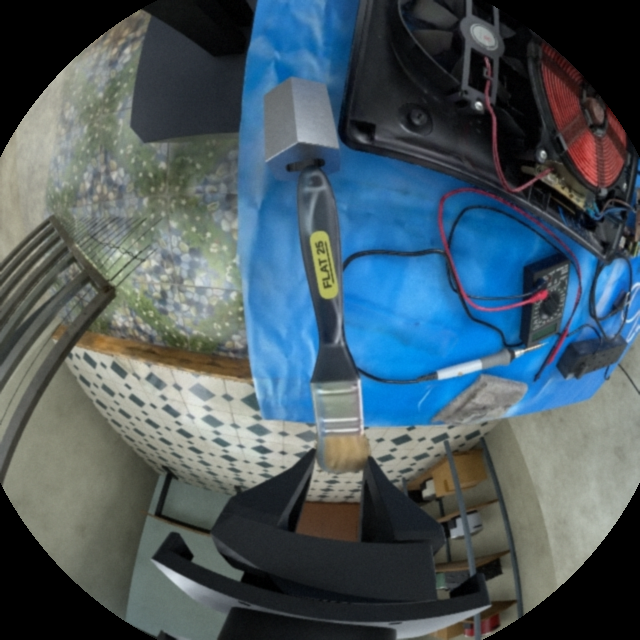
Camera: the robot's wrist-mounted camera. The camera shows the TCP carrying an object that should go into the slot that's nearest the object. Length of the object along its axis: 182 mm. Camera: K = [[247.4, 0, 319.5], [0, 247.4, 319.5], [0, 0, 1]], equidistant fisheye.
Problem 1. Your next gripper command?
Tilt the object's tail end 3° toward the viewer, pivoting on its leading end. Move the object 2.8 mm to the left. Then push it straight in.
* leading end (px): (310, 165)
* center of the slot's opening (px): (305, 165)
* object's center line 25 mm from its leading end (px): (316, 206)
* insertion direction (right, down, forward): [-0.11, -0.99, -0.05]
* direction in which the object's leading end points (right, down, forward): [-0.12, -0.99, -0.11]
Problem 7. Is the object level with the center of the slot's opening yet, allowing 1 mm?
yes
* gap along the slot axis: 0.6 mm
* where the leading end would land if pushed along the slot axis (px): (310, 164)
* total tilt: 3°
